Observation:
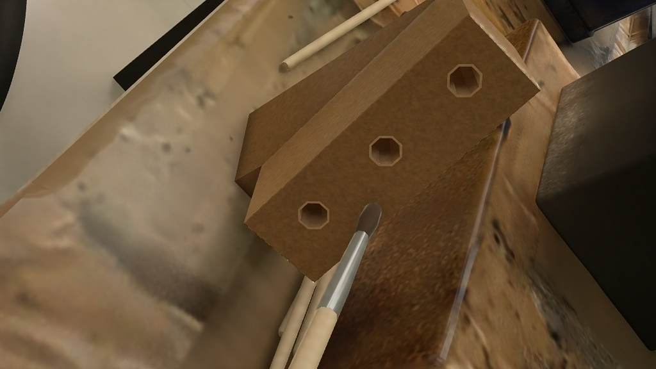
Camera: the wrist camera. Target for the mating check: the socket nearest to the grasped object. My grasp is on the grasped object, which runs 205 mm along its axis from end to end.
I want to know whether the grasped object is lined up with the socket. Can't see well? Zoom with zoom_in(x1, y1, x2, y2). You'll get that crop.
zoom_in(300, 120, 470, 290)
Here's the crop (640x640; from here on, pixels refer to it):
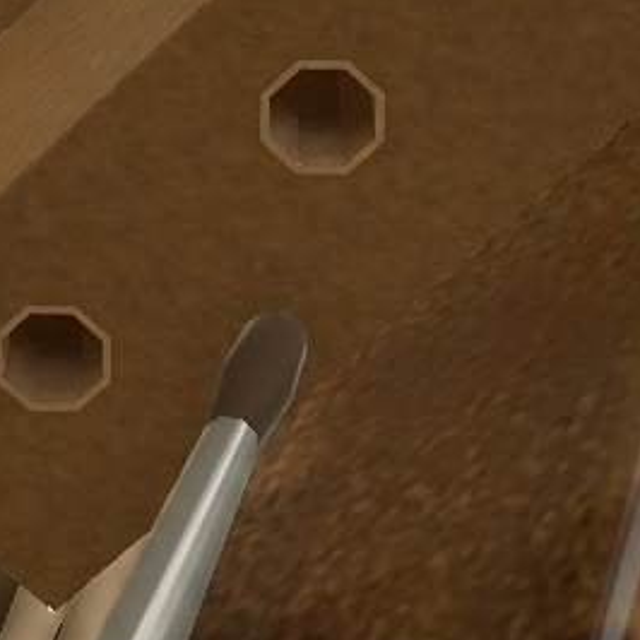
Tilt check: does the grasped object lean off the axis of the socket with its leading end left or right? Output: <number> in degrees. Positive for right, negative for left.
+15
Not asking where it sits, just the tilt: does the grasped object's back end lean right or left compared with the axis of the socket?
Left
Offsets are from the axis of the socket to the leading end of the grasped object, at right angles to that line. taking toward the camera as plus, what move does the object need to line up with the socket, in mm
+2.1 mm
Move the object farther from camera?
No
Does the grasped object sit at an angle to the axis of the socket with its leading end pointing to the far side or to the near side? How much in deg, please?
Near side, 7 degrees
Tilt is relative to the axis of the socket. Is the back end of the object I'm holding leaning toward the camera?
No.
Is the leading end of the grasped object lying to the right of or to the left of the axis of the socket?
Left
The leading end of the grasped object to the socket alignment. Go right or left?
Right
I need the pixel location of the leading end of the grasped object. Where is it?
[288, 312]
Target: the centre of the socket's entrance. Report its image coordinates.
[322, 117]
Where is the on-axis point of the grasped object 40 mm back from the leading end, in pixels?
[153, 615]
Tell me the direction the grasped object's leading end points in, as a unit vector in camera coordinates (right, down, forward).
[0.29, -0.53, 0.79]
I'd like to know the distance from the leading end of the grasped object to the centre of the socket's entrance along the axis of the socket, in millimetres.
36.4 mm
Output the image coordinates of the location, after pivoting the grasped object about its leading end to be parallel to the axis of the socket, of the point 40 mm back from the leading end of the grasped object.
[291, 566]
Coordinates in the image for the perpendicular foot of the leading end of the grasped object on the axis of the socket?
[329, 289]
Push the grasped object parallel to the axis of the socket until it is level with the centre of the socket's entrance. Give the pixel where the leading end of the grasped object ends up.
[285, 139]
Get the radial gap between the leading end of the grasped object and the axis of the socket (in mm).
4.1 mm
